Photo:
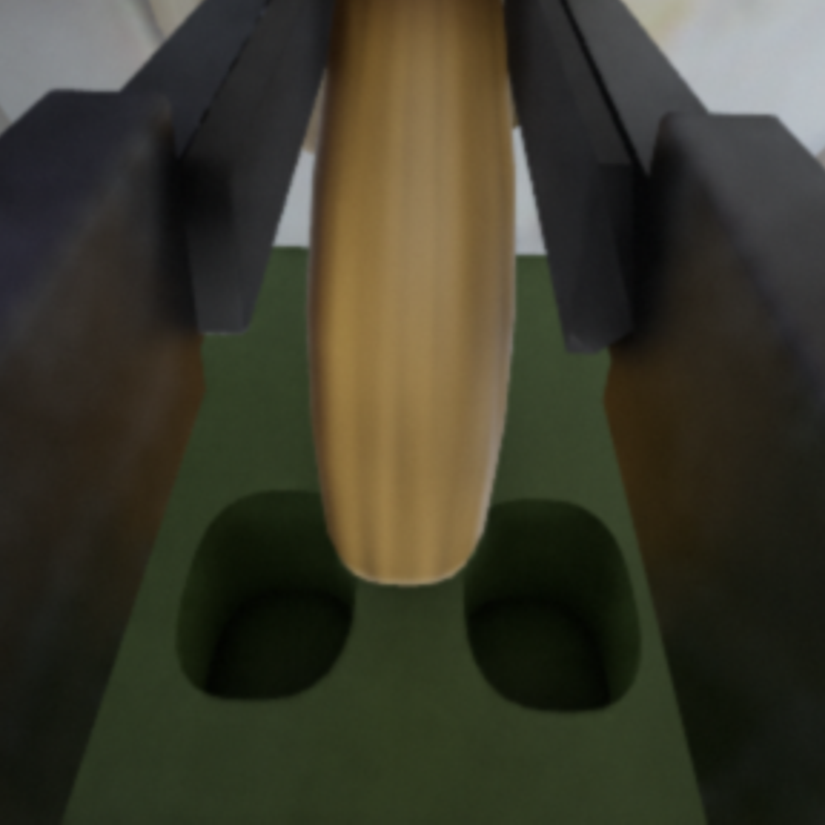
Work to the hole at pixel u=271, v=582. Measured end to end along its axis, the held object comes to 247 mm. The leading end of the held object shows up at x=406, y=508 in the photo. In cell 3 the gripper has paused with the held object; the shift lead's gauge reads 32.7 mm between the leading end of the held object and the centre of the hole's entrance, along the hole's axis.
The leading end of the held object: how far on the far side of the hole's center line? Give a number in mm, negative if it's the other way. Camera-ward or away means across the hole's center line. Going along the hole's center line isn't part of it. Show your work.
Leading end at x=406, y=508, hole at x=271, y=582
Gap along the axis ≈ 32.7 mm
Pushed straight in, it lands at x=404, y=621
Its miss has a component of 77.8 px toward the camera
Scale that way ≈ 7.84 px/mm
Offset = 77.8 / 7.84 = 9.9 mm
Answer: -9.9
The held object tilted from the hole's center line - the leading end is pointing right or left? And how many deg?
left, 1°
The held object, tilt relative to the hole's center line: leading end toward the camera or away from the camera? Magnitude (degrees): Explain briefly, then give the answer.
If it were straight, the held object would be seen about 25° from end-on
It's seen about 30° from end-on
Its rear end leans 30 - 25 = 5° away from the camera, so its leading end points toward the camera
Answer: toward, 5°
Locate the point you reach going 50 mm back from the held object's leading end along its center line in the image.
x=412, y=250
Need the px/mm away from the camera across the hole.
7.5
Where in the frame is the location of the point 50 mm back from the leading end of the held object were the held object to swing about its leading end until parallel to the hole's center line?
x=410, y=275
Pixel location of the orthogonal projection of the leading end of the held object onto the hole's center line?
x=259, y=470
